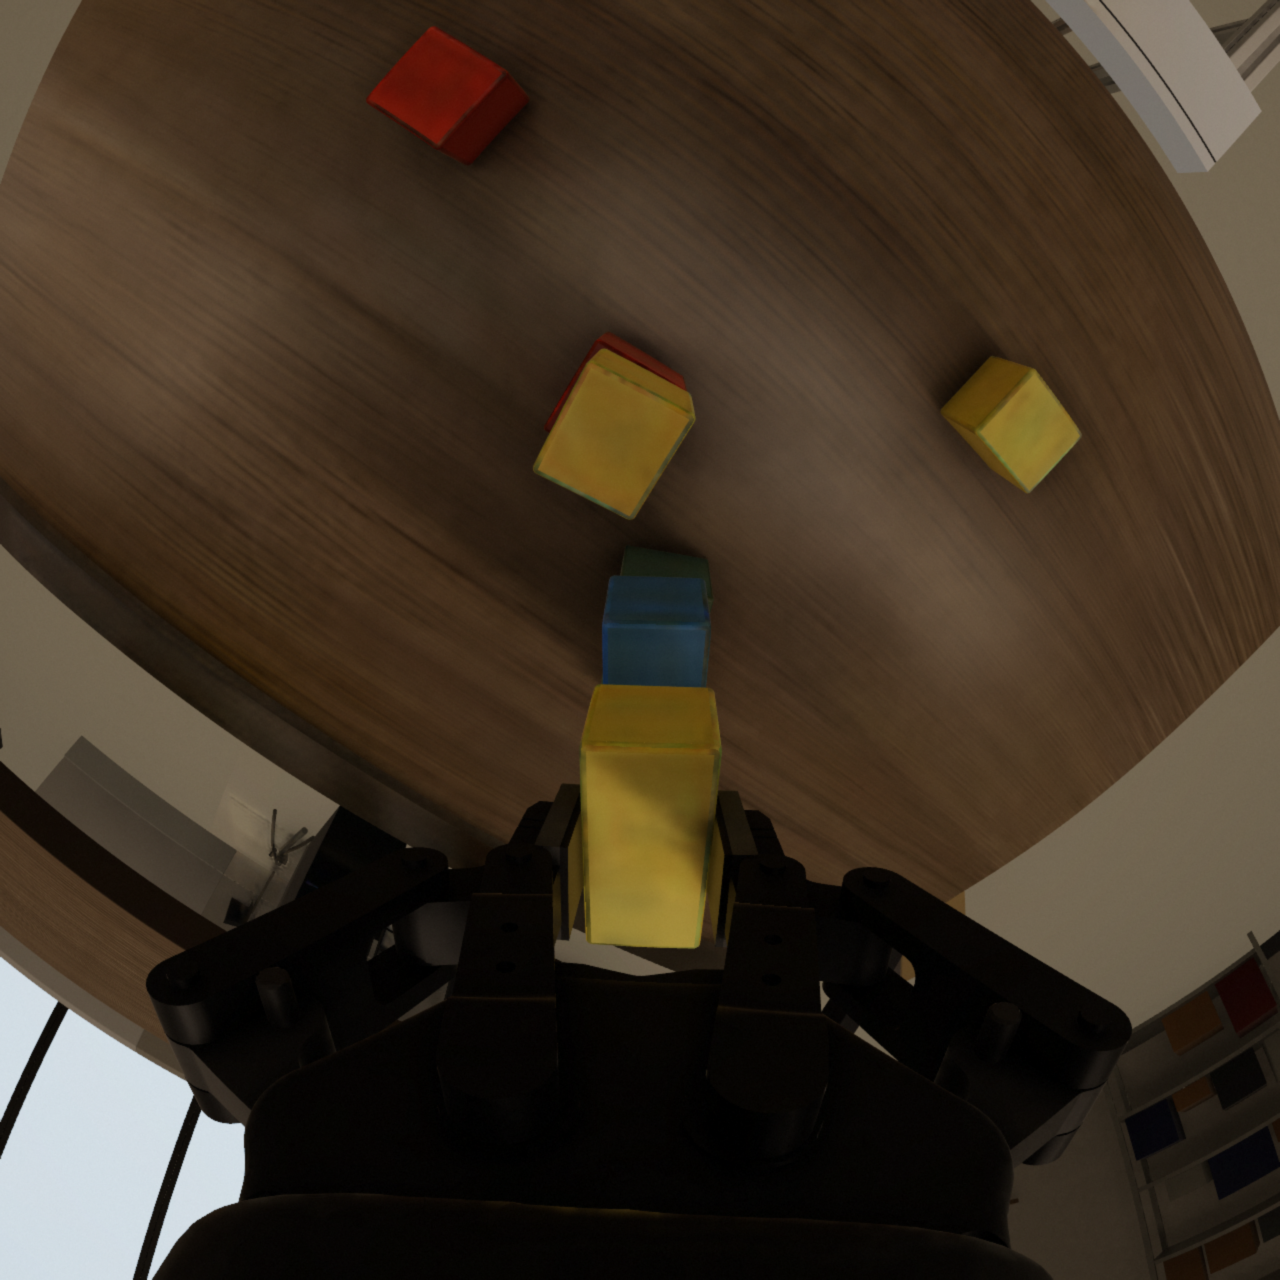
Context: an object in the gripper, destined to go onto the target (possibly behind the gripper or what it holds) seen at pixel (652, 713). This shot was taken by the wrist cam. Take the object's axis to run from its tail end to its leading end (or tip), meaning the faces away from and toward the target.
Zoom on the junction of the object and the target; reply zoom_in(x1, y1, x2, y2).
zoom_in(390, 550, 860, 1020)
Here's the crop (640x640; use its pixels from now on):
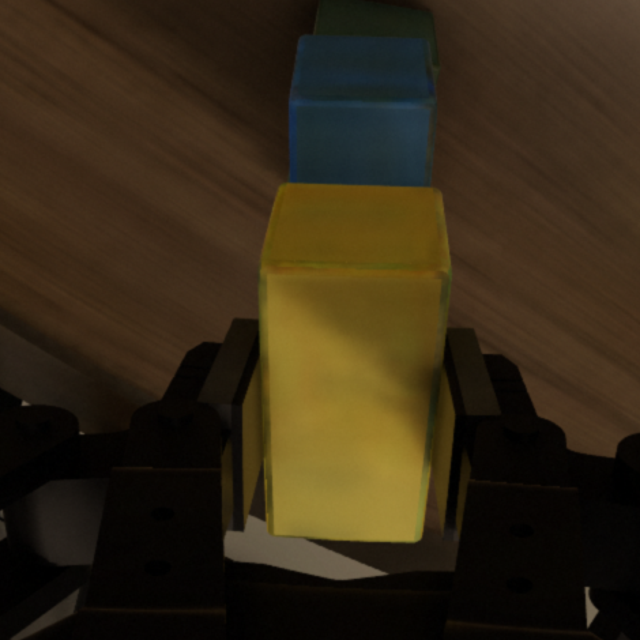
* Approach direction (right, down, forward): [0.04, -0.53, 0.85]
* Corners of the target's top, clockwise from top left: (284, 99), (437, 103), (418, 322), (292, 319)
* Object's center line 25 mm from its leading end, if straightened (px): (349, 428)
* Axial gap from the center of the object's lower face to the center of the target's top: 26.6 mm
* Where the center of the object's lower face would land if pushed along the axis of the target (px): (357, 238)
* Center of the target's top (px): (357, 222)

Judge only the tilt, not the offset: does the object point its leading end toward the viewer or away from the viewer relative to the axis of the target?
Away
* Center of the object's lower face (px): (354, 326)

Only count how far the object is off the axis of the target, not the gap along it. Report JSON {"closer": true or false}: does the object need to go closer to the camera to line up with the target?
{"closer": true}

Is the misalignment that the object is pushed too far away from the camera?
Yes

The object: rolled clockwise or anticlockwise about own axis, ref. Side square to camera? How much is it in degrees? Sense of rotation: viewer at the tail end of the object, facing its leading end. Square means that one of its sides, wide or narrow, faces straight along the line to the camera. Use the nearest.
0°
